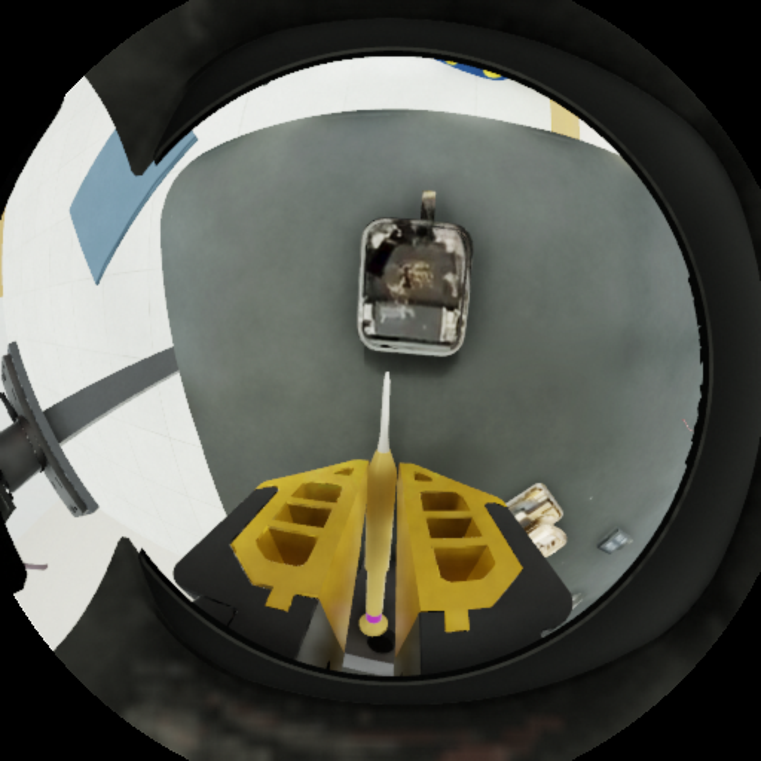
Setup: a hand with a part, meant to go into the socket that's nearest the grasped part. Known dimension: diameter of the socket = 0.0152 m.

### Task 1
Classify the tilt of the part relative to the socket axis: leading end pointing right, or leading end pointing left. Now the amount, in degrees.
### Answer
Right, 7 degrees
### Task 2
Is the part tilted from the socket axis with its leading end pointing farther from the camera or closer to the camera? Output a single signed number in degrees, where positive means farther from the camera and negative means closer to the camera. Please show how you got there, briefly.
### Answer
Leading end at (373, 626)
50 mm back along its center line: (376, 564)
If it were straight, that would be at (385, 582)
The difference has a component of 16.0 px farther from the camera
At about 2.08 px/mm, that's 16.0 / 2.08 = 7.7 mm
Its back end leans asin(7.7 / 50) = 9° that way, so its leading end points closer to the camera
=> -9
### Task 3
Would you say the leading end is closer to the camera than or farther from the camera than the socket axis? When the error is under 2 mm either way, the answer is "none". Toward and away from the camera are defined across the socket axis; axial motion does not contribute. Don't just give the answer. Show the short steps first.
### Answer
Leading end at (373, 626), socket at (382, 640)
Gap along the axis ≈ 3.6 mm
Pushed straight in, it lands at (372, 628)
Its miss has a component of 8.7 px farther from the camera
Scale that way ≈ 1.68 px/mm
Offset = 8.7 / 1.68 = 5.2 mm
=> Farther
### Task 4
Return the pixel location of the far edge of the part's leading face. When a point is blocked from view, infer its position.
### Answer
(377, 616)
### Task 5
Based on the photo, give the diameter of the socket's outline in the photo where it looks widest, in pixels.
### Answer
31 px
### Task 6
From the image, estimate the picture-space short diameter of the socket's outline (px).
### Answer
26 px
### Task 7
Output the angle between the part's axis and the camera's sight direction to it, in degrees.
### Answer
31 degrees
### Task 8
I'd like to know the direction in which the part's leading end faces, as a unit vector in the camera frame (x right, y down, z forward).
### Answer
[-0.04, 0.98, 0.19]
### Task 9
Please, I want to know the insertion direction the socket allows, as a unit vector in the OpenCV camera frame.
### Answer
[-0.11, 0.93, 0.36]
